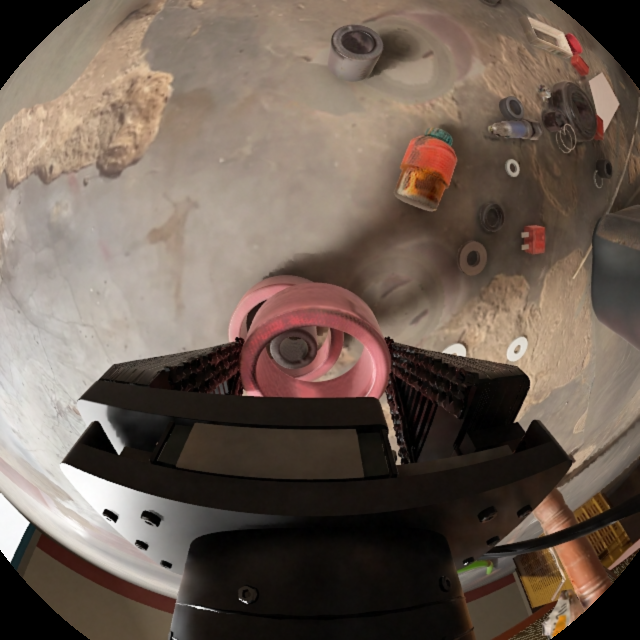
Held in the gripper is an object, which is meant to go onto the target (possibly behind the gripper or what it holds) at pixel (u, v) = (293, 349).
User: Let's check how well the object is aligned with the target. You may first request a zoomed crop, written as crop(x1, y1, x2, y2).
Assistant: crop(220, 220, 420, 420)
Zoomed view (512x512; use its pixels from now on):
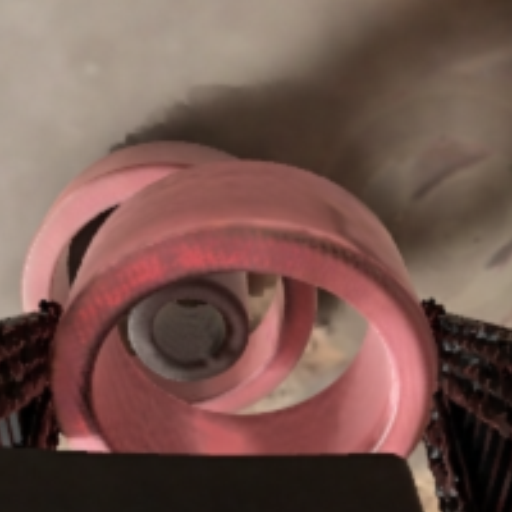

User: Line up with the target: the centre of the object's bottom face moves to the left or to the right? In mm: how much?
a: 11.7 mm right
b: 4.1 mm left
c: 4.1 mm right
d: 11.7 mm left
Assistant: d

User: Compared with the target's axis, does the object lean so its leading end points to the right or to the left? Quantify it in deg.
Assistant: 1° right

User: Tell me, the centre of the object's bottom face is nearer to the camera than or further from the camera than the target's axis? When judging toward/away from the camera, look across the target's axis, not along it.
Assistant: nearer

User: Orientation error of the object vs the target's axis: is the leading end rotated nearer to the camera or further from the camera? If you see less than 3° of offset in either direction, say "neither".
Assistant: nearer

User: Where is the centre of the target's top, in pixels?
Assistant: (189, 332)

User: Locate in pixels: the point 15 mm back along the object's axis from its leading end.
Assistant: (243, 359)

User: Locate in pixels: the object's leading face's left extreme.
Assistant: (77, 310)

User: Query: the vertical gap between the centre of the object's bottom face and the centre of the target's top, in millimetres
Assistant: 9.7

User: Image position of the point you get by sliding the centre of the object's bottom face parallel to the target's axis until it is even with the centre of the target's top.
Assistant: (241, 294)
